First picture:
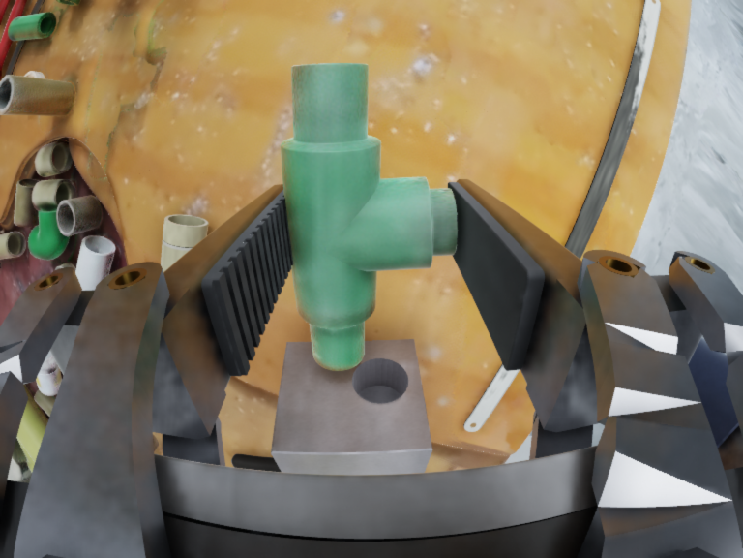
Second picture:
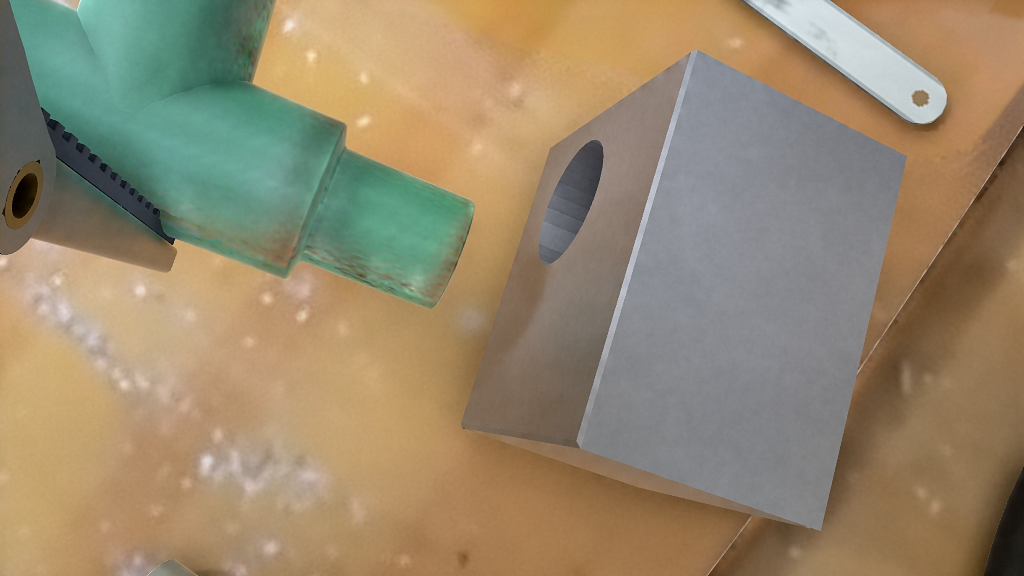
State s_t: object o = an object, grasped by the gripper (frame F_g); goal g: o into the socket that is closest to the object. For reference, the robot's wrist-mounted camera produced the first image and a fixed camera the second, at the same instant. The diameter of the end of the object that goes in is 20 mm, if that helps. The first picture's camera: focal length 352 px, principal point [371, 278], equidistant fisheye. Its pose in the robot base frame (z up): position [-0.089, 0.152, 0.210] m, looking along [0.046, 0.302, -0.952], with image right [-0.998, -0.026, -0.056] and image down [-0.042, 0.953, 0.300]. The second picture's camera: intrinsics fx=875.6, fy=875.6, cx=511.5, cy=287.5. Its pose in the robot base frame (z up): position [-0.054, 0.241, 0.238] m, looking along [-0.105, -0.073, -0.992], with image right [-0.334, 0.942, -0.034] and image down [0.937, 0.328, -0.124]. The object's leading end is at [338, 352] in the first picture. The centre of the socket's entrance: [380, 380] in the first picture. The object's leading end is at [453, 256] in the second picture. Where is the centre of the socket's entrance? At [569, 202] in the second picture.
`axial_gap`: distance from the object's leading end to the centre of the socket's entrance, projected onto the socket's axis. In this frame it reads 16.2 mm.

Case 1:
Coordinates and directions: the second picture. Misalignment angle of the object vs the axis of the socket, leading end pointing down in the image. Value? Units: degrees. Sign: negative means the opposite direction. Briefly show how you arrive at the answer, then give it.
Leading end at [453, 256]
50 mm back along its center line: [158, 142]
If it were straight, that would be at [155, 138]
The difference has a component of 3.4 px down in the image
At about 6.42 px/mm, that's 3.4 / 6.42 = 0.5 mm
Its back end leans asin(0.5 / 50) = 1° that way, so its leading end points up in the image
Answer: -1

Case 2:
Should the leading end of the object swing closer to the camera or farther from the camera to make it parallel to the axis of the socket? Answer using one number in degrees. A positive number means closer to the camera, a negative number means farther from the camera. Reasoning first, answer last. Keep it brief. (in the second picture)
If it were straight, the object would be seen about 78° from end-on
It's seen about 82° from end-on
Its back end leans 82 - 78 = 4° farther from the camera, so its leading end points closer to the camera
Answer: -4

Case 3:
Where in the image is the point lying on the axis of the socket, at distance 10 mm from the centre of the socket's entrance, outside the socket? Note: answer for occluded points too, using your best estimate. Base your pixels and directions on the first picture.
[380, 365]

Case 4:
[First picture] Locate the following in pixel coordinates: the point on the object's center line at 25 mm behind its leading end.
[335, 301]

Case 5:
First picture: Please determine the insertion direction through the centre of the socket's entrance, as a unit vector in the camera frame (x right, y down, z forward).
[-0.01, 0.79, 0.61]

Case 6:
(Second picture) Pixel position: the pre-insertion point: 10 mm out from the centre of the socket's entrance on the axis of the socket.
[518, 180]

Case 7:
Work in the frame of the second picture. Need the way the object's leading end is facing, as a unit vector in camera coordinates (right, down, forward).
[0.91, 0.35, 0.21]

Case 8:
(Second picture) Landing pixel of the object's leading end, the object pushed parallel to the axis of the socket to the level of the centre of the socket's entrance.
[538, 289]

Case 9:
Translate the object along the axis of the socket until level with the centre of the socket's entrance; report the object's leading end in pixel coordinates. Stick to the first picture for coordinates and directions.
[341, 377]
